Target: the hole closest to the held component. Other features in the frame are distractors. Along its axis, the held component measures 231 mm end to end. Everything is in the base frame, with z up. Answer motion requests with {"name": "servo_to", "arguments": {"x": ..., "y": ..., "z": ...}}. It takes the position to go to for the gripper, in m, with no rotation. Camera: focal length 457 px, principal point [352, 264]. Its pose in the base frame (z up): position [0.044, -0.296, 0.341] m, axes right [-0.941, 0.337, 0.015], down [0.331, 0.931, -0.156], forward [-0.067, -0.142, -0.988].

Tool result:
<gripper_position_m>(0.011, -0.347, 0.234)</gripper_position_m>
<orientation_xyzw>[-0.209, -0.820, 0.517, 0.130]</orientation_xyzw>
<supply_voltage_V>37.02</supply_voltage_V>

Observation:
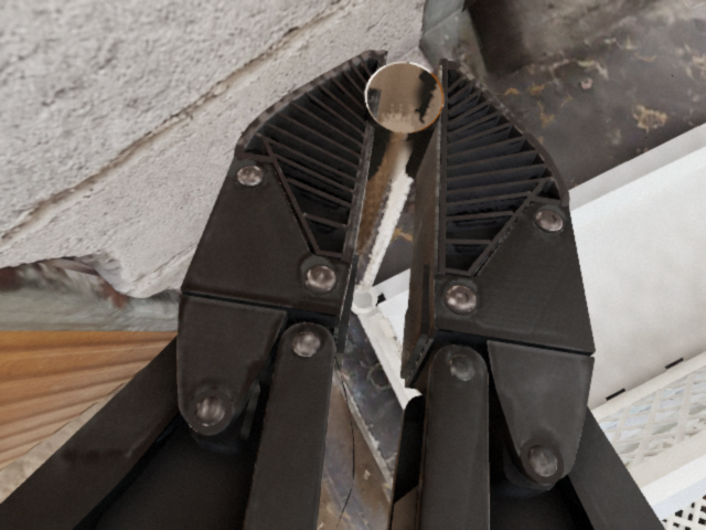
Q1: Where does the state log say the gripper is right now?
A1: (0.011, -0.347, 0.234)

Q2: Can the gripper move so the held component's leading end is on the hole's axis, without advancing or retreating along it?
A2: {"name": "servo_to", "arguments": {"x": 0.012, "y": -0.338, "z": 0.234}}

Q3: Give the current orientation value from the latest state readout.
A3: [-0.209, -0.820, 0.517, 0.130]

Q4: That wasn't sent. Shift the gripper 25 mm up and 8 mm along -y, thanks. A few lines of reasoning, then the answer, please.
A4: Now at (0.011, -0.347, 0.234)
Move by (0.000, -0.008, 0.025)
x: 0.011 + 0.000 = 0.011
y: -0.347 - 0.008 = -0.355
z: 0.234 + 0.025 = 0.259
=> {"name": "servo_to", "arguments": {"x": 0.011, "y": -0.355, "z": 0.259}}
